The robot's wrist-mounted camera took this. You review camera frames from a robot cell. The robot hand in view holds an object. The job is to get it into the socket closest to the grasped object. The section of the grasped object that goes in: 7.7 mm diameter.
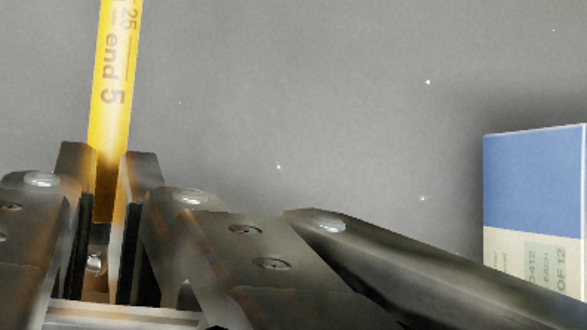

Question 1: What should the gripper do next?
Tilt the object's tail end 10 degrees to the left and 12 degrees toward the viewer, pivoting on its leading end. Move the object 3.3 mm to the right. Then push it straight in.
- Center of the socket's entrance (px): [111, 279]
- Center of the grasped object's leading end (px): [93, 272]
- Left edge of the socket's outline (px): [87, 281]
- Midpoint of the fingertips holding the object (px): [101, 195]
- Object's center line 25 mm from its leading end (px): [106, 149]
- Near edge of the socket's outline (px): [112, 293]
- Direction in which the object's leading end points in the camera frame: [-0.10, 0.98, 0.16]
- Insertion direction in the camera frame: [0.06, 0.93, 0.37]
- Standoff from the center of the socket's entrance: 1.5 mm
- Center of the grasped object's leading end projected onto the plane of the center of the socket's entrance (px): [94, 279]
